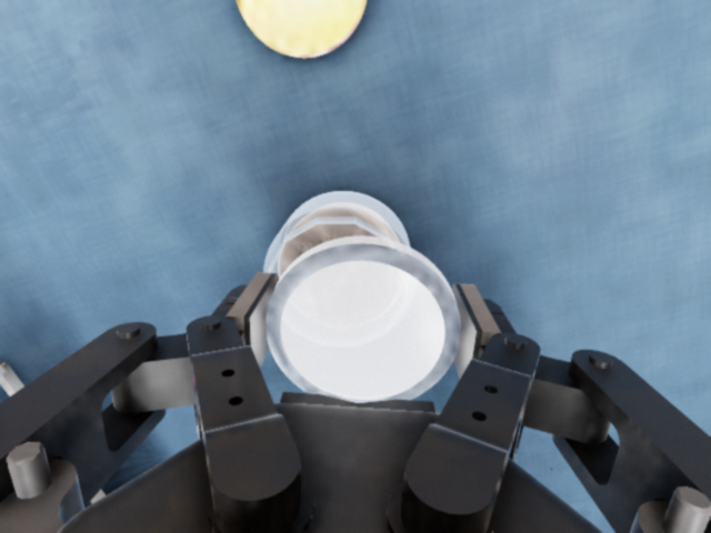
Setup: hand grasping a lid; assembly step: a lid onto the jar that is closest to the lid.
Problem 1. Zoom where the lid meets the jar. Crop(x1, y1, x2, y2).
crop(190, 160, 510, 480)
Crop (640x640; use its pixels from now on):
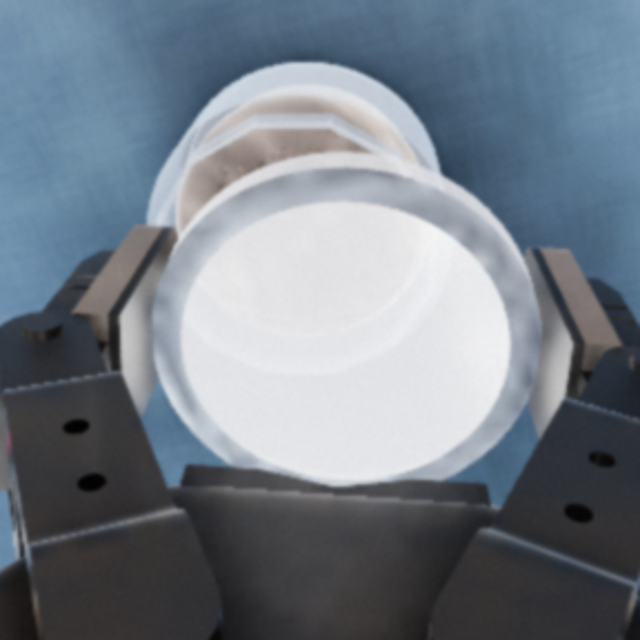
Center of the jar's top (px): (296, 254)
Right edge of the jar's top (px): (439, 273)
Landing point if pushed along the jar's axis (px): (350, 257)
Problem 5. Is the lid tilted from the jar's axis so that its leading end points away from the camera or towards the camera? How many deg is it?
2.0 degrees towards
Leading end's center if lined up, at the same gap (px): (283, 324)
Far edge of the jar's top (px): (282, 376)
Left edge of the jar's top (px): (153, 236)
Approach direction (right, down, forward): [0.05, -0.39, 0.92]
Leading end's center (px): (345, 327)
